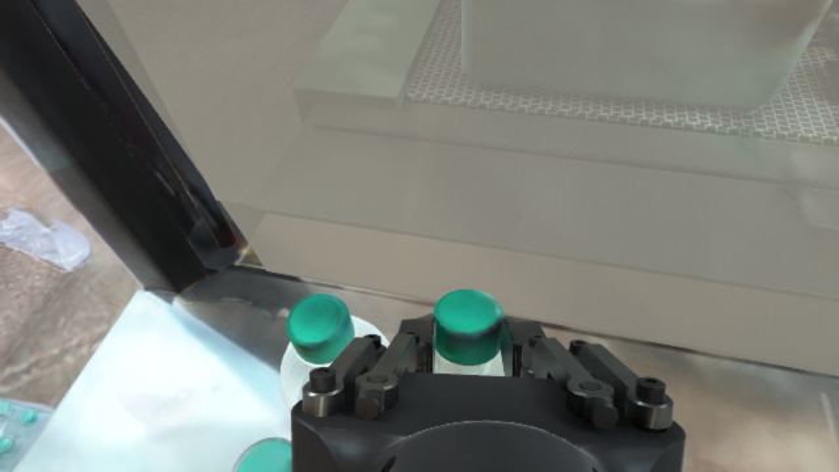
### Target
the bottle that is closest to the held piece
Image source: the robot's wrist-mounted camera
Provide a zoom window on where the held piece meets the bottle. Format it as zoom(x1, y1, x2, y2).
zoom(390, 280, 530, 420)
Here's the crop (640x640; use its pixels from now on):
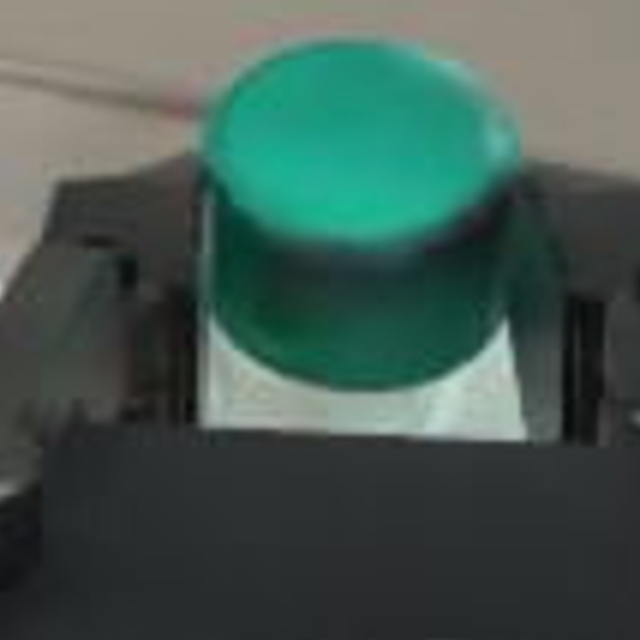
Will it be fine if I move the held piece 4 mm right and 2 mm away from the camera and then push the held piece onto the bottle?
Not yet. That move goes the wrong way. Tilt the held piece's tail end 15 degrees toward the camera, pivoting on its leading end. Move the held piece 4 mm left and 2 mm away from the camera. Then guide it straight on.
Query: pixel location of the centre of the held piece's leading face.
[354, 271]
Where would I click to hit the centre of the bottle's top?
[316, 277]
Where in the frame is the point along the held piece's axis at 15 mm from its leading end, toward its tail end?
[361, 158]
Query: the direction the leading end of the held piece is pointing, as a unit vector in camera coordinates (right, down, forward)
[0.01, 0.81, 0.58]
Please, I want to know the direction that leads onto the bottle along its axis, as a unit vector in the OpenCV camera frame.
[0.05, 0.63, 0.77]
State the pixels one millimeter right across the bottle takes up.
10.0
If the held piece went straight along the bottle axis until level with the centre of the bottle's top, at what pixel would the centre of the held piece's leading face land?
[353, 300]
